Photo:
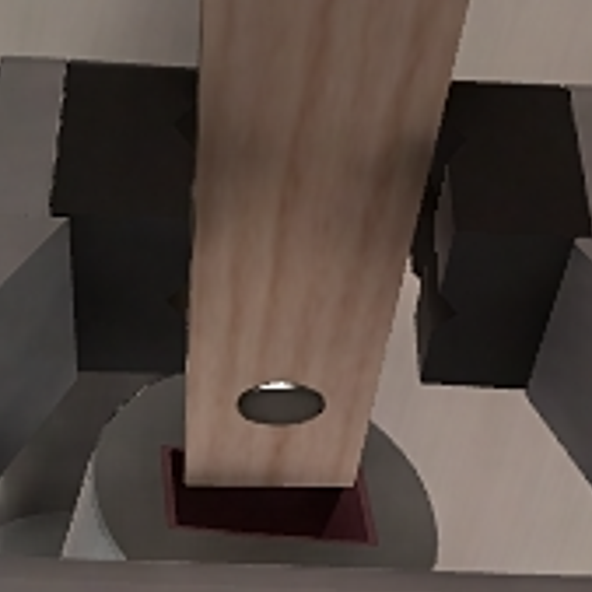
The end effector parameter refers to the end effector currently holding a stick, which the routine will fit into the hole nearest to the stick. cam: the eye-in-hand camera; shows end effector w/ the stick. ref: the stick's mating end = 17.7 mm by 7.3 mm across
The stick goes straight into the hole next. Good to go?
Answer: Not yet. Tilt the stick's rear end 7° to the right and 19° away from the viewer, pivoting on its leading end. Twist it 3° anticlockwise, as seen from its rear end. Shift the stick 2 mm to the right. Then guide it straight in.
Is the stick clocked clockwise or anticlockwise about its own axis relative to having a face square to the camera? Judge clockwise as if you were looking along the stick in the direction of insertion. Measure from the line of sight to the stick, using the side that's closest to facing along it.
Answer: Anticlockwise
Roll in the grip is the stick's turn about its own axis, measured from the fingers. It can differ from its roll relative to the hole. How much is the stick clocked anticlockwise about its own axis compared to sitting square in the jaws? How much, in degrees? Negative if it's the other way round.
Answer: 1
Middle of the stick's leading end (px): (268, 455)
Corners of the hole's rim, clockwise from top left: (169, 449), (353, 467), (369, 543), (176, 526)
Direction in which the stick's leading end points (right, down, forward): [-0.06, 0.55, 0.83]
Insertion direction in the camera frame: [-0.27, 0.73, 0.62]
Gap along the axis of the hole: 6 mm
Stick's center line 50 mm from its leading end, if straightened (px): (428, 61)
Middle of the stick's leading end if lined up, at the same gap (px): (284, 459)
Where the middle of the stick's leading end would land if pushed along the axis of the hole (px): (253, 492)
